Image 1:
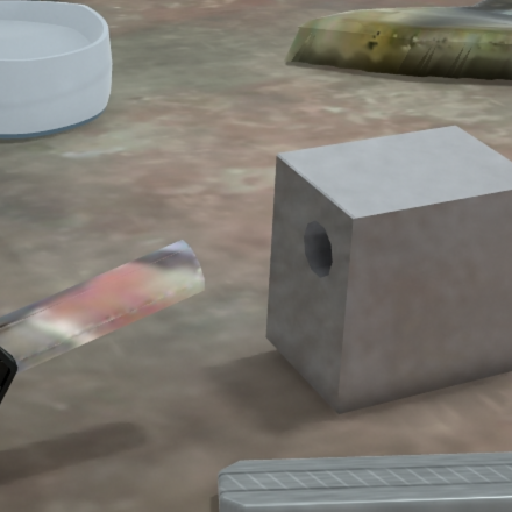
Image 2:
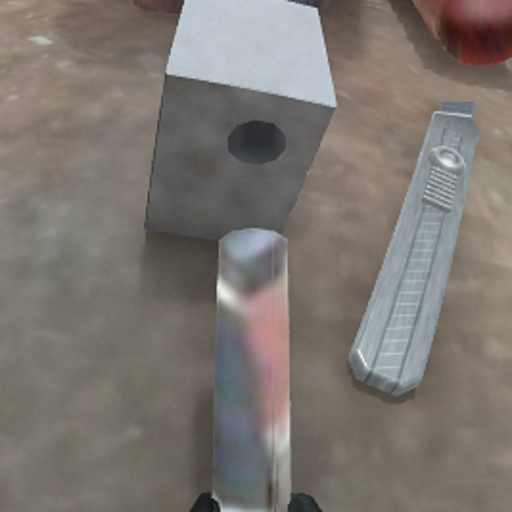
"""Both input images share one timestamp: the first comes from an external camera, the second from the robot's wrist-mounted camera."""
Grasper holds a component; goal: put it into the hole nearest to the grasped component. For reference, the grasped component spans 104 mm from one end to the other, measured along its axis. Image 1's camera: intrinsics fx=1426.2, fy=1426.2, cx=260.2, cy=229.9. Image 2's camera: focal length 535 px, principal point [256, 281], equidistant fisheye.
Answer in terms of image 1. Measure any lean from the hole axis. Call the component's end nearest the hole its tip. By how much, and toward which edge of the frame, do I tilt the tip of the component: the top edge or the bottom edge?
12° toward the bottom edge
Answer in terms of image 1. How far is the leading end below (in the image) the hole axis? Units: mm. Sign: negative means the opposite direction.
-2
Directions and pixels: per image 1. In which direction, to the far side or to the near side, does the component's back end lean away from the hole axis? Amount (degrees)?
Far side, 4°
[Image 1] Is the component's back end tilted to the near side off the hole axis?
No
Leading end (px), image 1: [191, 265]
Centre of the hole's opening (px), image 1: [317, 249]
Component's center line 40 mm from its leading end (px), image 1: [40, 331]
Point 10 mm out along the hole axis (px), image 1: [282, 256]
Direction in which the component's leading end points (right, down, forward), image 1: [0.86, -0.37, 0.35]
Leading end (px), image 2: [253, 244]
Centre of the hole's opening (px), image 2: [256, 143]
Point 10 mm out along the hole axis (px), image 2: [256, 169]
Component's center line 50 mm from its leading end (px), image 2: [251, 496]
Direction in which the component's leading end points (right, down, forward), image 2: [0.00, -0.92, 0.39]
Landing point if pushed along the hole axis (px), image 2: [254, 137]
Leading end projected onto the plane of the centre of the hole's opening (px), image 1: [316, 242]
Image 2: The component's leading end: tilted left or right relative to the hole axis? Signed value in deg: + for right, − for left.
0
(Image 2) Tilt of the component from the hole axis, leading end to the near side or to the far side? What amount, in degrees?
Near side, 13°
